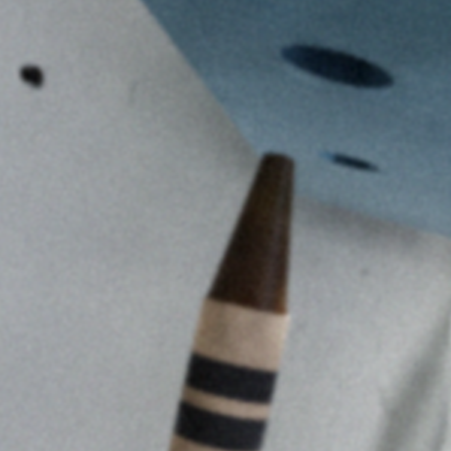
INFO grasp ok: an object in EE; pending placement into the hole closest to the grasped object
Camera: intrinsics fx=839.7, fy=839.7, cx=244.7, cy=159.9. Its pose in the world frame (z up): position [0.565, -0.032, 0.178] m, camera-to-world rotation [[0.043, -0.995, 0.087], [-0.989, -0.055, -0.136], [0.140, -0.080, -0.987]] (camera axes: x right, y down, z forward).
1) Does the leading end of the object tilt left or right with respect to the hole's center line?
left
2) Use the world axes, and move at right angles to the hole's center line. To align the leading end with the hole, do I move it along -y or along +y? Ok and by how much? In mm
-y, 1.1 mm
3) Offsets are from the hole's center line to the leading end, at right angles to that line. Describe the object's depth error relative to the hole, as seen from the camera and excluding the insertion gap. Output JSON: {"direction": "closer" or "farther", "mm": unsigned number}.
{"direction": "farther", "mm": 8.1}
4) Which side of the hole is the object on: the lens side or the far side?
the far side
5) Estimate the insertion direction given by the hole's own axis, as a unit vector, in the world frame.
[0.97, -0.25, 0.00]
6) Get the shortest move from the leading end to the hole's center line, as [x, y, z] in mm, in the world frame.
[-0.3, -1.1, 8.4]
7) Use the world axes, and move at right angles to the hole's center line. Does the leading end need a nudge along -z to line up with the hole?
no
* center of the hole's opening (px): [336, 67]
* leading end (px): [279, 155]
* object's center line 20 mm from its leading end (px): [230, 378]
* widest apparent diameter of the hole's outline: 119 px
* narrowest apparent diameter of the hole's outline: 30 px
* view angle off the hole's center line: 75°
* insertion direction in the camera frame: [0.29, -0.95, 0.12]
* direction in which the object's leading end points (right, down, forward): [0.22, -0.97, 0.13]
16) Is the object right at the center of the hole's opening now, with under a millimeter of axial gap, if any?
no
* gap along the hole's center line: 7.1 mm
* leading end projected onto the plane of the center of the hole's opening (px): [301, 81]
